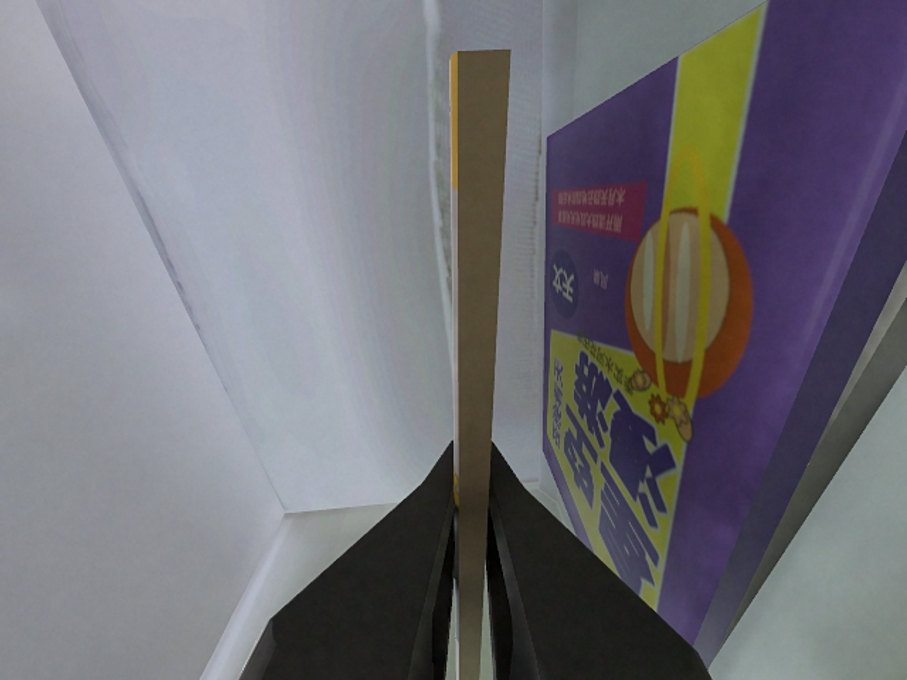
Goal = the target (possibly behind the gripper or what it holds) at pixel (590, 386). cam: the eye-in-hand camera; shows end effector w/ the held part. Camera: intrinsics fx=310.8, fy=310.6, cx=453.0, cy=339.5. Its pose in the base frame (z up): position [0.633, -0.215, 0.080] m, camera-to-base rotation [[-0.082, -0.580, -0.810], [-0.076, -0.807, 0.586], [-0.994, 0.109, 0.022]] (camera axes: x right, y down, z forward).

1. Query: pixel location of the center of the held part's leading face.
(479, 405)

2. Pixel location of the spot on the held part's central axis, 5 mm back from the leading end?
(469, 405)

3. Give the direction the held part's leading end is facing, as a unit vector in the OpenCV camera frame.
[1.00, 0.02, -0.06]

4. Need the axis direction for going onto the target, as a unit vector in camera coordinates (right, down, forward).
[0.99, -0.11, -0.02]

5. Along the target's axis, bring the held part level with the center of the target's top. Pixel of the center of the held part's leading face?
(581, 394)

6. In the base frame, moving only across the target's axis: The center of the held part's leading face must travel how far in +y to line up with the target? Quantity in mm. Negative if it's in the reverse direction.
-2

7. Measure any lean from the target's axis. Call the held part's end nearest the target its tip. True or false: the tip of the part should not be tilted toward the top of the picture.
False

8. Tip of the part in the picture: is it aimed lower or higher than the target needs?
lower

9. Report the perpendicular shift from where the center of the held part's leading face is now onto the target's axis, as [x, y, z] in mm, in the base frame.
[12.7, -2.2, 0.0]

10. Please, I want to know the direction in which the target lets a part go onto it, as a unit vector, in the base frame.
[0.00, 0.00, -1.00]

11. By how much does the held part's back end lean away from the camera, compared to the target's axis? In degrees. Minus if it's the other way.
+1

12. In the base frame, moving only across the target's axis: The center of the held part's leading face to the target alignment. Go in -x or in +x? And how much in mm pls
13 mm +x

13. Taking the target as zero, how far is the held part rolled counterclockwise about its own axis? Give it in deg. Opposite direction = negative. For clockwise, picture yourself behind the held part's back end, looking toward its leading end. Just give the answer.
+1

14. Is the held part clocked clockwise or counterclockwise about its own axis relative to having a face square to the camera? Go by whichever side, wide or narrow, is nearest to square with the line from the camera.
Clockwise

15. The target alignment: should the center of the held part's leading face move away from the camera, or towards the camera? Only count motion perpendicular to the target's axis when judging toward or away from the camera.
Towards

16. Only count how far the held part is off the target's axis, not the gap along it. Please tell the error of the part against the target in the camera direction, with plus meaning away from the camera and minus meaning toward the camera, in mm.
+12 mm

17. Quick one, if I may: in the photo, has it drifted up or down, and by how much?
Down, 3 mm
